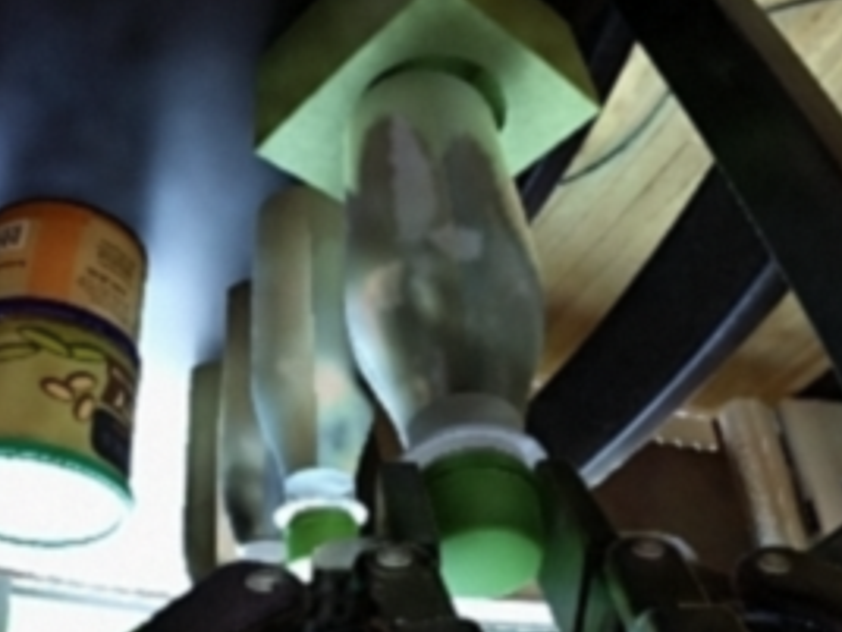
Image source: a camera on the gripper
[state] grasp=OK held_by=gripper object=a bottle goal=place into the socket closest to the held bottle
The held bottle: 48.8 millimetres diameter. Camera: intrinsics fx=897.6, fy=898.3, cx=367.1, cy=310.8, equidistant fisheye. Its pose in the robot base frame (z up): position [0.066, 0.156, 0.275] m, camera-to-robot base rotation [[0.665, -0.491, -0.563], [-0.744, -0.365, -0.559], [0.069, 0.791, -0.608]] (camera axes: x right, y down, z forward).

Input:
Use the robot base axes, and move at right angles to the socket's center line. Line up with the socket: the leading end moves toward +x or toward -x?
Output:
+x
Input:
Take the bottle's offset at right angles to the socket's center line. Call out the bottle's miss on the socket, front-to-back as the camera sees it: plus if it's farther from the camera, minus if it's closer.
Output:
+2.5 mm
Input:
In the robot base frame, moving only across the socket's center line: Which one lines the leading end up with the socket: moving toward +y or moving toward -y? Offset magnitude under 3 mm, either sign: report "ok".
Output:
ok
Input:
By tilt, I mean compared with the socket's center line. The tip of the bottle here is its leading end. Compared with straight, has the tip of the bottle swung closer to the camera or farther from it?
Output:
farther
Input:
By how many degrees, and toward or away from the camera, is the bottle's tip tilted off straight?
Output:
14 degrees, away from the camera.
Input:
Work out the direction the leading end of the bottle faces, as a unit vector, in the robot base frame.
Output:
[-0.15, -0.19, -0.97]
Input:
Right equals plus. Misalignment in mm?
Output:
-4.8 mm
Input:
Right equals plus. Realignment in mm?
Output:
4.8 mm
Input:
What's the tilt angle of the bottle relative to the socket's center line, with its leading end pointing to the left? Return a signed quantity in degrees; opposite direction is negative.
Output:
0
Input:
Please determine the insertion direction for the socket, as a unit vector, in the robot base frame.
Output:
[0.00, 0.00, -1.00]
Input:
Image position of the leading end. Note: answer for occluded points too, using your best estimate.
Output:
(420, 139)
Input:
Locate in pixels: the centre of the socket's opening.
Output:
(431, 116)
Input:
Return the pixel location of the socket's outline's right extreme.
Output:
(507, 104)
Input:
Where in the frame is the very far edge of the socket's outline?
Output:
(440, 170)
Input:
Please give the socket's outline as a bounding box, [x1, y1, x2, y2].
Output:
[355, 55, 507, 171]
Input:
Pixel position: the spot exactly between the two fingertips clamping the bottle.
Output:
(472, 506)
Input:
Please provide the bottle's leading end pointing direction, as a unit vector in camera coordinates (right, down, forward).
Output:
[-0.02, -0.62, 0.78]
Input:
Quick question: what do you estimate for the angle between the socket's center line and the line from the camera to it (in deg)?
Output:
41
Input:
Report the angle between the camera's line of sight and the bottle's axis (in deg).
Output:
28
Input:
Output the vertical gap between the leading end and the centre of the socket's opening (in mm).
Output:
7.5
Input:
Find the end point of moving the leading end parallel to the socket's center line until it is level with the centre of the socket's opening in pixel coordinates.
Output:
(418, 124)
